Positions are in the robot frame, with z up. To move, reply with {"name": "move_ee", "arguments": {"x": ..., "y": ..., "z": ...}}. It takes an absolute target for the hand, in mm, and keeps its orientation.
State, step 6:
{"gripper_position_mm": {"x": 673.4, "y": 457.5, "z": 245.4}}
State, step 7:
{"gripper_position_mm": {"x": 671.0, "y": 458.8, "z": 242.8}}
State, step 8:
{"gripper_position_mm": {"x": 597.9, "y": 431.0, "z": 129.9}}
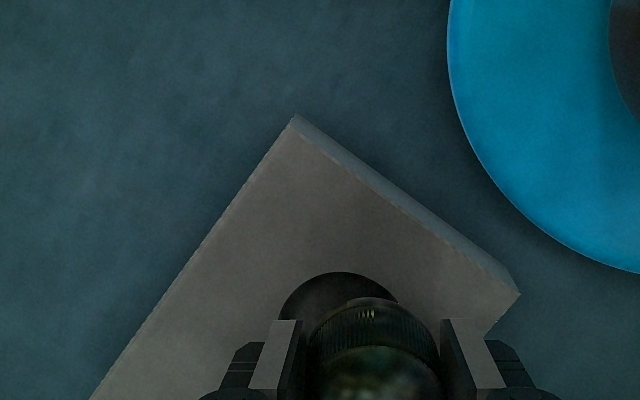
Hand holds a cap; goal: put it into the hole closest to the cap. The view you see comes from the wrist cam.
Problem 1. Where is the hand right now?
{"x": 597.9, "y": 431.0, "z": 129.9}
